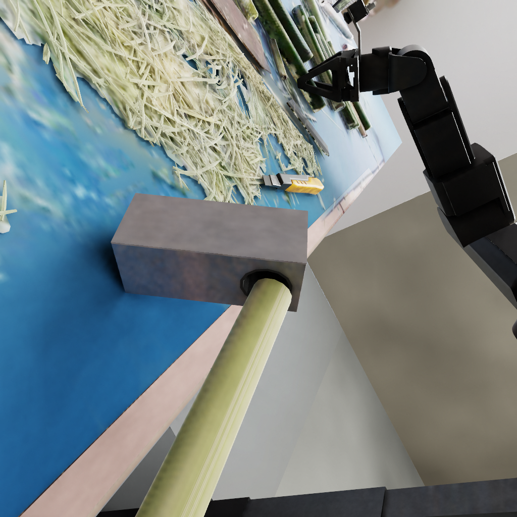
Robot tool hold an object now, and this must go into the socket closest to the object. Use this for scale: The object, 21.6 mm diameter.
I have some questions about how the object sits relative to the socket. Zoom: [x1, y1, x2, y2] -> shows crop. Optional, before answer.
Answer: [180, 240, 390, 450]
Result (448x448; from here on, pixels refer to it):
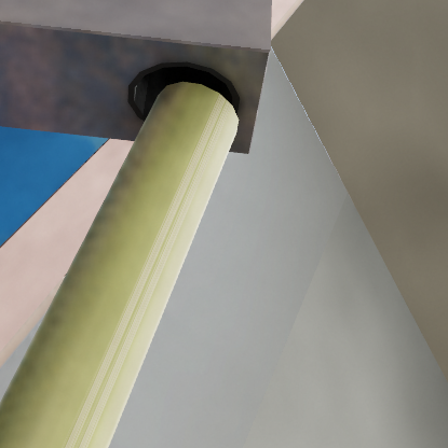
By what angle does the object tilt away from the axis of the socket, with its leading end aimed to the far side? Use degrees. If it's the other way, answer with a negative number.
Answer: 2
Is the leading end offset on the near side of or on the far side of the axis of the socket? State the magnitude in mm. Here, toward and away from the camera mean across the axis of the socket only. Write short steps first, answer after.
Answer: Leading end at x=197, y=113, socket at x=183, y=100
Gap along the axis ≈ 3.2 mm
Pushed straight in, it lands at x=198, y=103
Its miss has a component of 2.1 px to the far side
Scale that way ≈ 2.56 px/mm
Offset = 2.1 / 2.56 = 0.8 mm
So: far side, 0.8 mm
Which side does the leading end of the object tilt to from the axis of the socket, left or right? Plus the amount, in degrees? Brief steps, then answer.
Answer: Leading end at x=197, y=113
50 mm back along its center line: x=121, y=279
If it were straight, that would be at x=179, y=297
The difference has a component of 59.8 px left
At about 4.77 px/mm, that's 59.8 / 4.77 = 12.5 mm
Its tail end leans asin(12.5 / 50) = 14° that way, so its leading end points right
So: right, 14 deg
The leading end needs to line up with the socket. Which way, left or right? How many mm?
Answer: left, 3.8 mm
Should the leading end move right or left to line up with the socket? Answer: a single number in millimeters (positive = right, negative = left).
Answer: -3.8
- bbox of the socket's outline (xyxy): [134, 66, 232, 130]
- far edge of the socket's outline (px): x=180, y=130
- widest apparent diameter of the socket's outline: 98 px
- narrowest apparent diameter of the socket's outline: 64 px
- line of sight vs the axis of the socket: 50 deg
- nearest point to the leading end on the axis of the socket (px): x=182, y=109
